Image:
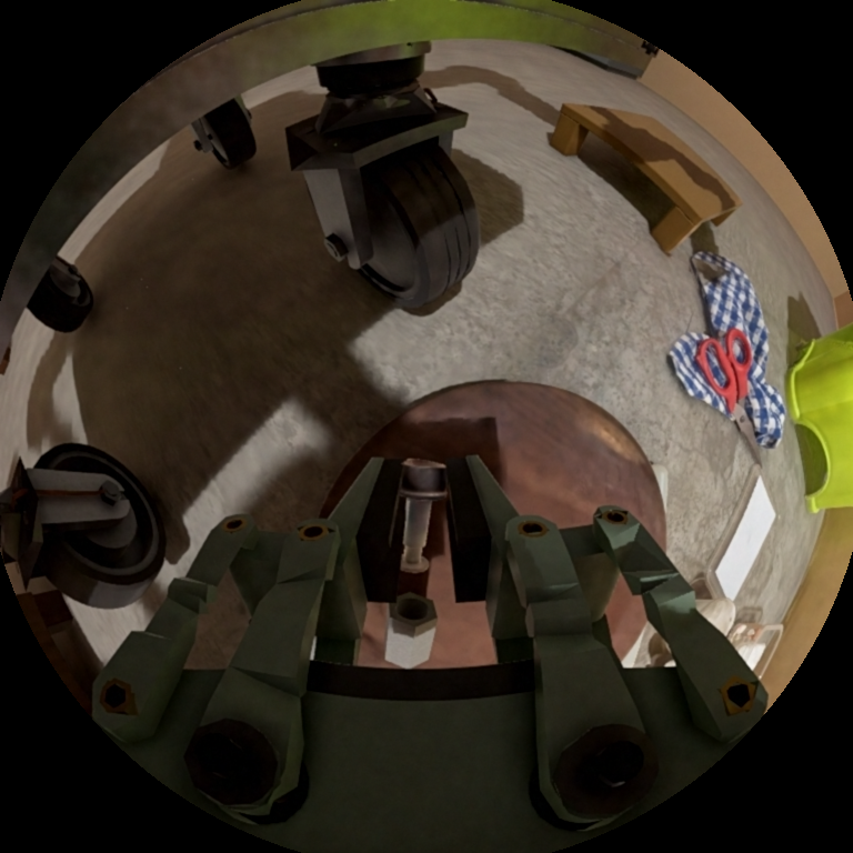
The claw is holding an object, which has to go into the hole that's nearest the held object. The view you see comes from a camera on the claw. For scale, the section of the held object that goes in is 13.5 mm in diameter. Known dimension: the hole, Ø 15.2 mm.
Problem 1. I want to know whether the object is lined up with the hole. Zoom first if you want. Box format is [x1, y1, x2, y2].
[270, 420, 560, 710]
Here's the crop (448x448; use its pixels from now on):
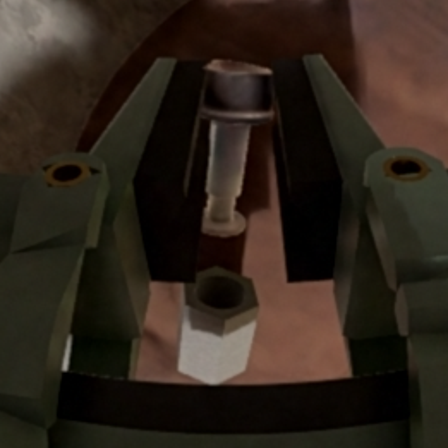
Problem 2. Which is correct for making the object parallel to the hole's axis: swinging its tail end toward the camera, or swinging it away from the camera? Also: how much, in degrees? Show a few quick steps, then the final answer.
If it were straight, the object would be seen about 55° from end-on
It's seen about 61° from end-on
Its tail end leans 61 - 55 = 6° away from the camera, so its leading end points toward the camera
Answer: 6° toward
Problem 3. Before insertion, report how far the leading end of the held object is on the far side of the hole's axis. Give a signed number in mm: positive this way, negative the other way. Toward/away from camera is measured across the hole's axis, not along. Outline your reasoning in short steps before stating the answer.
Leading end at (218, 225), hole at (220, 291)
Gap along the axis ≈ 28.0 mm
Pushed straight in, it lands at (208, 300)
Its miss has a component of 10.2 px toward the camera
Scale that way ≈ 2.24 px/mm
Offset = 10.2 / 2.24 = 4.6 mm
Answer: -4.6
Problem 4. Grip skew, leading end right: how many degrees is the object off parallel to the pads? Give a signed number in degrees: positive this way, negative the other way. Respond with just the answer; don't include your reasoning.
-8
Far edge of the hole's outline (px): (222, 275)
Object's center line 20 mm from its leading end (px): (227, 155)
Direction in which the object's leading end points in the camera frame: [-0.12, 0.99, 0.05]
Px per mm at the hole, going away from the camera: 2.2
